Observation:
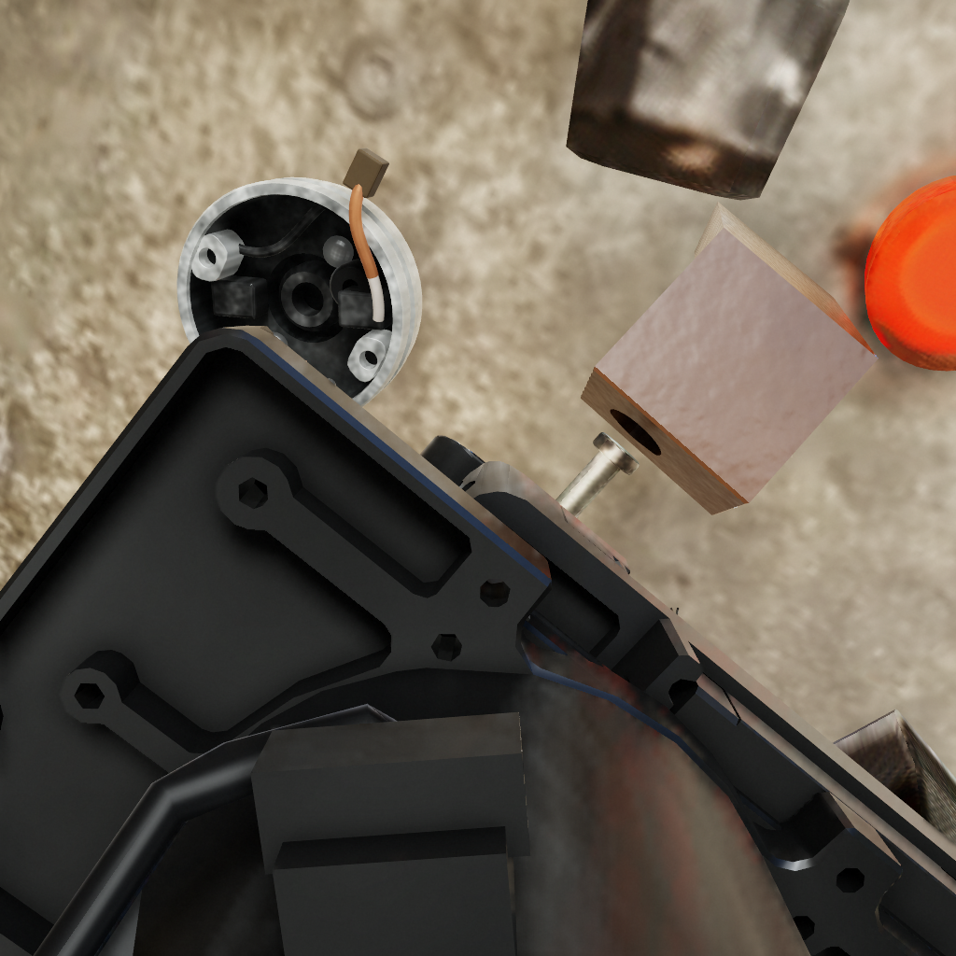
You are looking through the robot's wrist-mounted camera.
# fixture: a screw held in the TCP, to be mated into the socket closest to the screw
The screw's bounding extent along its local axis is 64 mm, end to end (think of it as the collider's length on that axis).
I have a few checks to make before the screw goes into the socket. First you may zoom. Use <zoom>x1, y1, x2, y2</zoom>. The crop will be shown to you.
<zoom>550, 370, 700, 520</zoom>
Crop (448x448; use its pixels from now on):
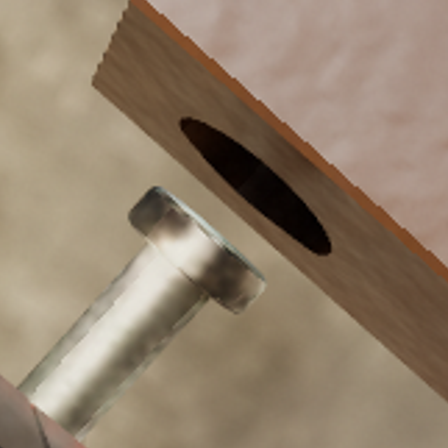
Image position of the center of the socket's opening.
[256, 184]
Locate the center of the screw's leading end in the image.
[214, 231]
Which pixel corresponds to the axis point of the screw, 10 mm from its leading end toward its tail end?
[107, 349]
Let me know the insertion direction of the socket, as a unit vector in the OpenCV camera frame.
[0.68, -0.73, 0.09]
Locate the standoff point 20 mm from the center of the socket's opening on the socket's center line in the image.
[43, 416]
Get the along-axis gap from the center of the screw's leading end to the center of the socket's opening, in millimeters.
4.1 mm
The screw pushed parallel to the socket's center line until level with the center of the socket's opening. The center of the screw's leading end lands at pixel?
[257, 184]
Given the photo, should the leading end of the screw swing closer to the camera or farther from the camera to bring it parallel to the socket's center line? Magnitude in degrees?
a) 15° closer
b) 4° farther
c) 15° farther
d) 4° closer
c
